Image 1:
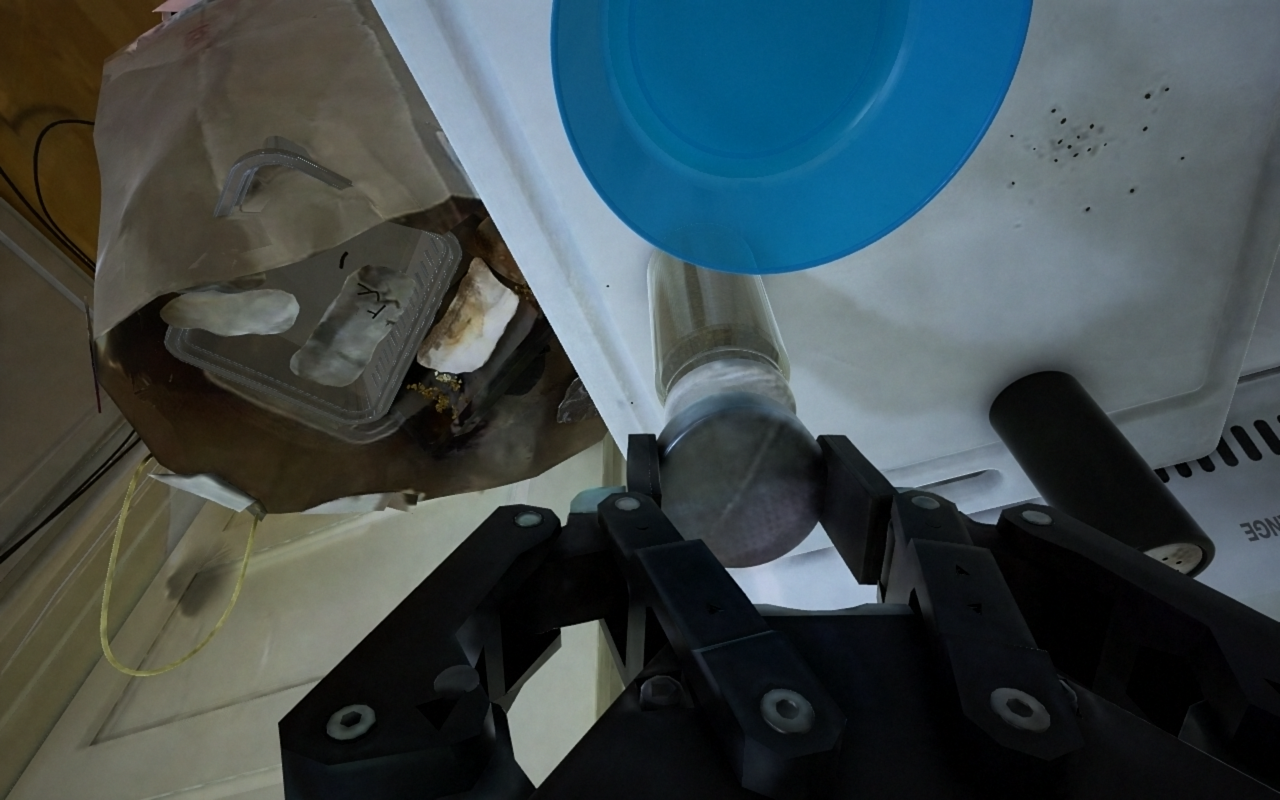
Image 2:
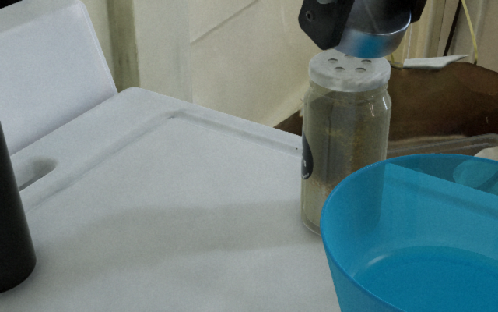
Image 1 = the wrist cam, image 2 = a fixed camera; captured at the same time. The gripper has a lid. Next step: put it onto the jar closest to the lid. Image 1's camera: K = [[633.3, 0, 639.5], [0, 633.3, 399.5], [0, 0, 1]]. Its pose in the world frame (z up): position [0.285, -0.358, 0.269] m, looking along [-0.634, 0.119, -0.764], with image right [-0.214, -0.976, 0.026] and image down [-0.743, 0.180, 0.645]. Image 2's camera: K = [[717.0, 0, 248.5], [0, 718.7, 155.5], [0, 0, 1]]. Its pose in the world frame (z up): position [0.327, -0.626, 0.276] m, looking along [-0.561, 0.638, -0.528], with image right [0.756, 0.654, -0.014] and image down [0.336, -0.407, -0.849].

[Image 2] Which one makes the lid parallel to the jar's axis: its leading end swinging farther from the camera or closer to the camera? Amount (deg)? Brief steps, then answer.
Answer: If it were straight, the lid would be seen about 69° from end-on
It's seen about 54° from end-on
Its tail end leans 69 - 54 = 15° closer to the camera, so its leading end points farther from the camera
So: Closer, 15°
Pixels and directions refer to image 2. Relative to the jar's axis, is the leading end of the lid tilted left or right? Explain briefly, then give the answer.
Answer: Leading end at (354, 26)
10 mm back along its center line: (361, 9)
If it were straight, that would be at (356, 5)
The difference has a component of 5.8 px right
At about 2.23 px/mm, that's 5.8 / 2.23 = 2.6 mm
Its tail end leans asin(2.6 / 10) = 15° that way, so its leading end points left
So: Left
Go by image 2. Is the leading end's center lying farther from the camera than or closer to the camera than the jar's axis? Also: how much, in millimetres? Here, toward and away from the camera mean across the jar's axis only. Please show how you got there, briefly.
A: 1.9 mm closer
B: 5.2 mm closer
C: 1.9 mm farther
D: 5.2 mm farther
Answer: Image 2: leading end at (354, 26), jar at (349, 63)
Image 1: leading end at (731, 469), jar at (730, 422)
Let g be the gap along the axis, d the offset away from image 2's camera, and s the offset to the right in image 2
s ≈ 1.1 mm
In image 2 it looks 17.2 mm out along the axis: 0.91 g + 0.41 d = 17.2
In image 1 it looks -2.2 mm across the axis (right is positive): -0.86 d - 0.52 s = -2.2
Solving: g = 18.0 mm, d = 1.9 mm
So: C
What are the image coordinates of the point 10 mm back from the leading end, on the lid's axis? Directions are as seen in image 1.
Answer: (738, 485)
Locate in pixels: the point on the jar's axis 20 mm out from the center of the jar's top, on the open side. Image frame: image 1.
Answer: (740, 472)
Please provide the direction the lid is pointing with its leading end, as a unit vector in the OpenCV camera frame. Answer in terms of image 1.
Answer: [-0.03, -0.31, 0.95]
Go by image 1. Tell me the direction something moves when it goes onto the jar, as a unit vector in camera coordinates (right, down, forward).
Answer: [-0.03, -0.64, 0.76]
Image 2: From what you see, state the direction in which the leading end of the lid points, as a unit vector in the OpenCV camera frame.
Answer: [-0.21, 0.63, 0.75]
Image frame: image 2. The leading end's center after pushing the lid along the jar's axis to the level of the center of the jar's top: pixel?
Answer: (352, 61)
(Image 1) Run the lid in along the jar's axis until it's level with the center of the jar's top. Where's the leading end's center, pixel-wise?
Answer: (723, 423)
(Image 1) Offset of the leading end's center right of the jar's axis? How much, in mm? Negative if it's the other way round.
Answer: -2.2
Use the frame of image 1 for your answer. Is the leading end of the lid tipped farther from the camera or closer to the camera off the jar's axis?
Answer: Farther
